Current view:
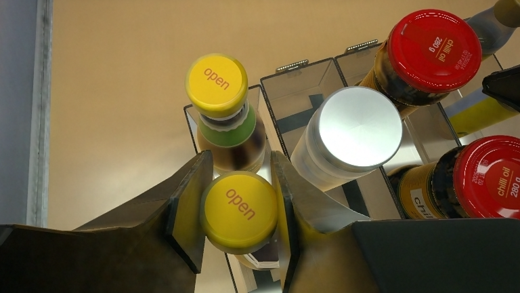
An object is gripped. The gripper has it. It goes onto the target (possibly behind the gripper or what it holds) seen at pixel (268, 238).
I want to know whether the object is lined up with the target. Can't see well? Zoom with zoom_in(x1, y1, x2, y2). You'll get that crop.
zoom_in(130, 103, 320, 293)
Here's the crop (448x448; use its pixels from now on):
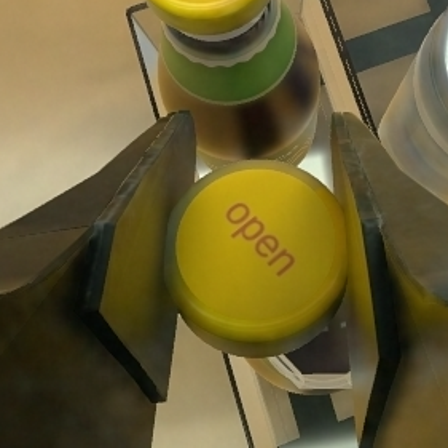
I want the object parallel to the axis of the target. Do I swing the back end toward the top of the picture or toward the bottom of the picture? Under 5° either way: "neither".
Down
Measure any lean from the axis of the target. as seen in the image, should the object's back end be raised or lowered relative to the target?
it should be lowered.
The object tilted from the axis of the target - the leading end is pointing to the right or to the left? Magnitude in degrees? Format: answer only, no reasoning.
0°
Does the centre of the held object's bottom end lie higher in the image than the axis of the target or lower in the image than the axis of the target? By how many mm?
9.8 mm higher
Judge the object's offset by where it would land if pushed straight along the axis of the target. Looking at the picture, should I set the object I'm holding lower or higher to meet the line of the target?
lower
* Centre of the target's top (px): [325, 319]
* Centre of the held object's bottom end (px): [259, 266]
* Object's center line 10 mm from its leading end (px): [256, 246]
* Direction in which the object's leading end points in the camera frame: [-0.01, 0.55, 0.84]
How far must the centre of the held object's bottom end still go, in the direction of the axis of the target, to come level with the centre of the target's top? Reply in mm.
Unclear when looking along the axis: about 7 to 22 mm. A side view would settle it.
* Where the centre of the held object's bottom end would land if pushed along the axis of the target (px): [261, 267]
